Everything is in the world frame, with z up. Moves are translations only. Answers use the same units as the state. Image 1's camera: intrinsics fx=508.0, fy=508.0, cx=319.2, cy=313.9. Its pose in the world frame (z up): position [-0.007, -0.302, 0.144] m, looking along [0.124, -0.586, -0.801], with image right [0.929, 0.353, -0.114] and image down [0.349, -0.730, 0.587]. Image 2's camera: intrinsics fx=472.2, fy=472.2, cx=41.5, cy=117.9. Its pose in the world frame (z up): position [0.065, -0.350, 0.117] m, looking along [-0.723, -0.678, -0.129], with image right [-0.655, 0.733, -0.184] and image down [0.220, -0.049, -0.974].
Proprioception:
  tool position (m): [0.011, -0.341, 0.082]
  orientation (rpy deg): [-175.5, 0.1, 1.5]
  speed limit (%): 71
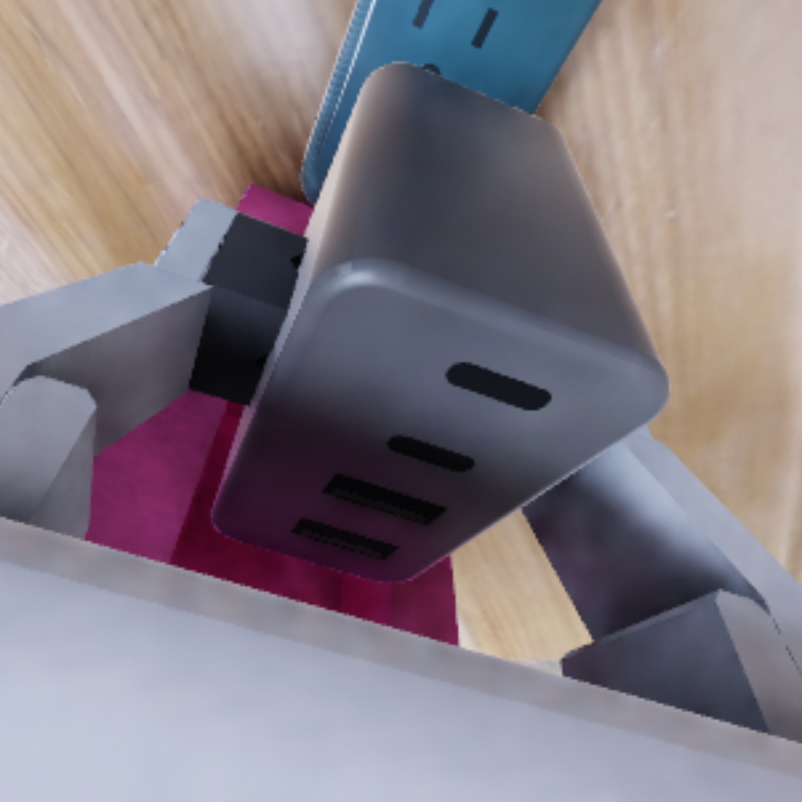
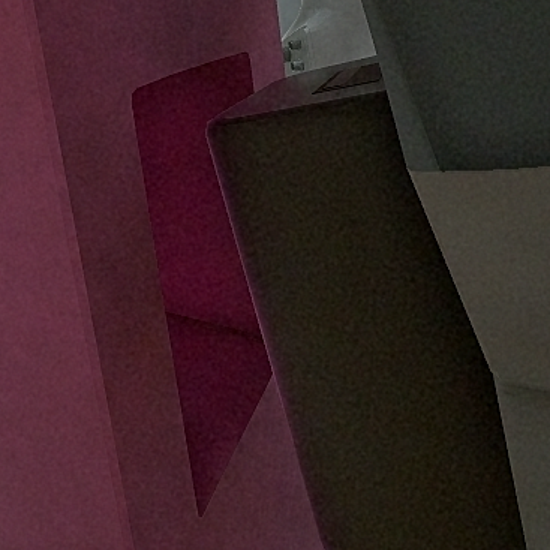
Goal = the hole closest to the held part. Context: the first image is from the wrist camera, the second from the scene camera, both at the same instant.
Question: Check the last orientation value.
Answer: [-175.5, 0.1, 1.5]
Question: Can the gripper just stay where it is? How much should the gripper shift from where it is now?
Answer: [0.000, 0.000, 0.000]
